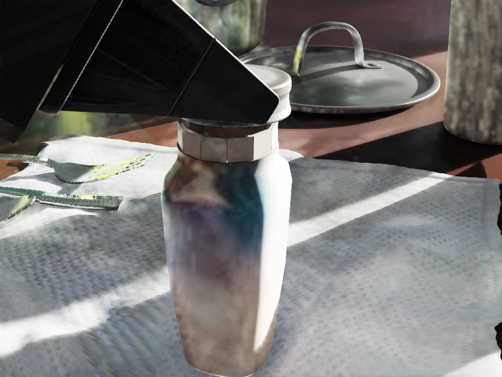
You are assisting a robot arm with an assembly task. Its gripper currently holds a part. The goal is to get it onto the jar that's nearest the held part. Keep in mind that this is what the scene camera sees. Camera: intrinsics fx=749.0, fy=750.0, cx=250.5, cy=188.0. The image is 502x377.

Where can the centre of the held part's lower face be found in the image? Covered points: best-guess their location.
(233,110)

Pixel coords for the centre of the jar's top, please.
(227,120)

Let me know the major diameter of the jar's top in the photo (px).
100

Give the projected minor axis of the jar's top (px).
34

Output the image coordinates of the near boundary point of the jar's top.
(227,138)

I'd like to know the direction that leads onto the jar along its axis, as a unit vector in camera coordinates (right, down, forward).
[-0.01, 0.90, 0.43]

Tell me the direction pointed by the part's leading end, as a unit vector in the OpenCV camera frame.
[-0.01, 0.93, 0.37]

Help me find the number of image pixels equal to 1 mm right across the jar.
2.8

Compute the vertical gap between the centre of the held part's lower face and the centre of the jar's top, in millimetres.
2.0

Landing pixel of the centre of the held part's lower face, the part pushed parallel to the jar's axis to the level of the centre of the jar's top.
(233,115)

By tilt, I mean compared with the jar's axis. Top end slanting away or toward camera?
away

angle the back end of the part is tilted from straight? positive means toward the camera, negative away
-4°

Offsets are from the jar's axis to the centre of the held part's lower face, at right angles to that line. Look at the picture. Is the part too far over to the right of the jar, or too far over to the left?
right

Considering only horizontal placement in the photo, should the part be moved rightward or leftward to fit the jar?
It should be moved leftward.

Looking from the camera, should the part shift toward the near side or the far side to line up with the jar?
Near side

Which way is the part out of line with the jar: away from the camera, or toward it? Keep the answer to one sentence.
It is out of line away from the camera.

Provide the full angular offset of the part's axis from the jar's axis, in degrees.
4
